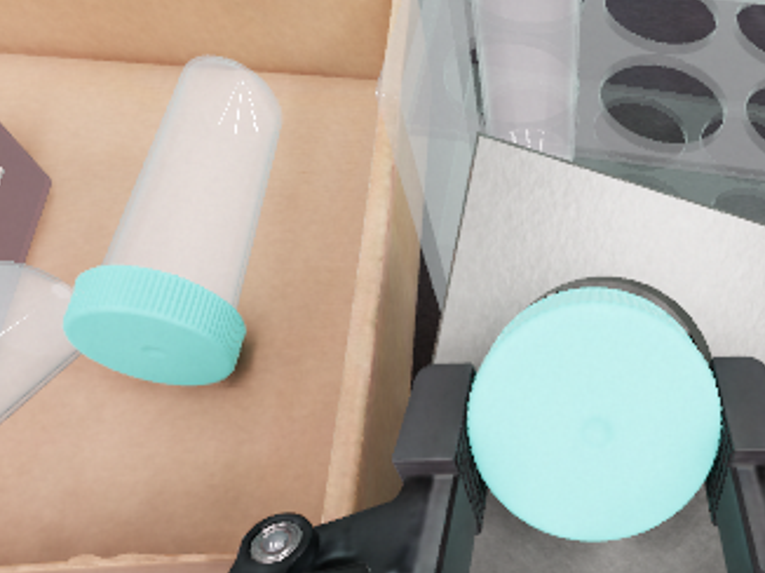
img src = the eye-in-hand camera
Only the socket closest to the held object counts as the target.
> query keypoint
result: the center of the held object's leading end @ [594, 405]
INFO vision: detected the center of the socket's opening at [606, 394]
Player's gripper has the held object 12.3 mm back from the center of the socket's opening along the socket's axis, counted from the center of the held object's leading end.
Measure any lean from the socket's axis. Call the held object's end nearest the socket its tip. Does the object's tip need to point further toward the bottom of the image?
Yes
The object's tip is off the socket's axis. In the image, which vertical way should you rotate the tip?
Down
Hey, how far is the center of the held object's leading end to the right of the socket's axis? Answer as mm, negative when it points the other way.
-3.1
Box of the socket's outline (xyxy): [491, 276, 716, 502]
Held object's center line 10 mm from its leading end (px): [595, 426]
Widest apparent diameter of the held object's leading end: 228 px
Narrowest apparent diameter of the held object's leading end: 218 px
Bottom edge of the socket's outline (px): [606, 502]
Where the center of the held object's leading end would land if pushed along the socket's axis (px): [588, 397]
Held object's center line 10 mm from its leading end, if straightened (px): [601, 414]
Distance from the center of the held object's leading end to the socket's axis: 3.2 mm
